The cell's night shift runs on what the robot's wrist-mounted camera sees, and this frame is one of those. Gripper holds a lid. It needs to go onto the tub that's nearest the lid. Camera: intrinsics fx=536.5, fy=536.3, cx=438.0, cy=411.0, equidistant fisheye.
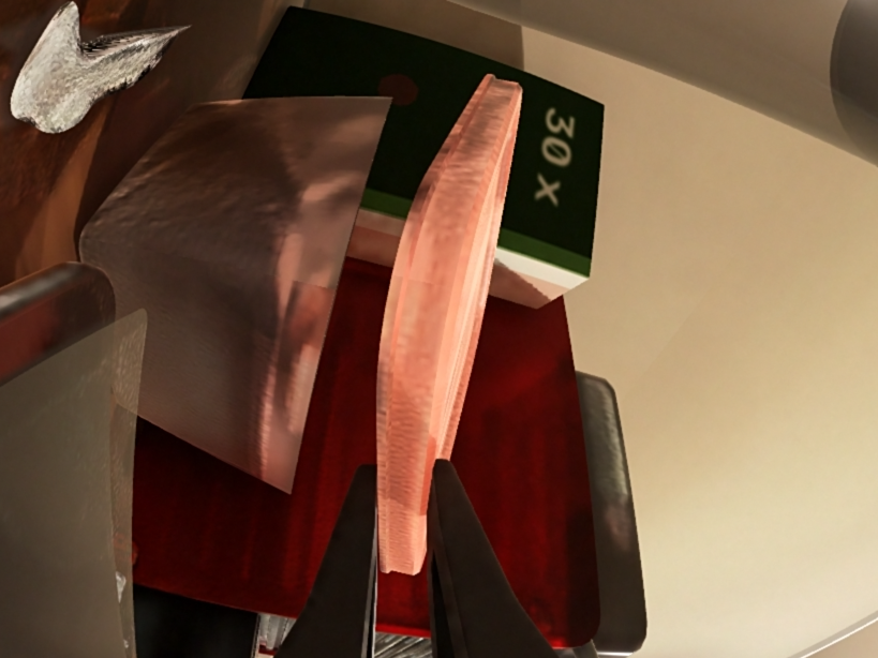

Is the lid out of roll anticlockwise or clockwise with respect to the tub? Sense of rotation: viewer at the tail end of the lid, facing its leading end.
Clockwise

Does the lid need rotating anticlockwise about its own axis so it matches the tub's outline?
Yes

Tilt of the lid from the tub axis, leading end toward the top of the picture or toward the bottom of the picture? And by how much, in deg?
Down, 3°

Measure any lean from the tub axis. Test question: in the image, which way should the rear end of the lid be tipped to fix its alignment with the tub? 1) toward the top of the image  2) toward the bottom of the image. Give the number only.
2

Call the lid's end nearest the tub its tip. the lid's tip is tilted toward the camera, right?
no

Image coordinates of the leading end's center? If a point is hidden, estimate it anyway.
(439, 315)

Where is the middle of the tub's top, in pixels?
(336, 291)

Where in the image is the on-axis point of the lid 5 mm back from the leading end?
(459, 319)

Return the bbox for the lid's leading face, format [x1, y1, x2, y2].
[376, 58, 496, 597]

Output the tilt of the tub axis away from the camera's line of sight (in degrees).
90°

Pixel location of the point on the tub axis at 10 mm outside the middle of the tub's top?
(369, 299)

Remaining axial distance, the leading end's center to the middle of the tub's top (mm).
26.2 mm

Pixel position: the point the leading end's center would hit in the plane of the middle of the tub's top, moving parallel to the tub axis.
(336, 289)
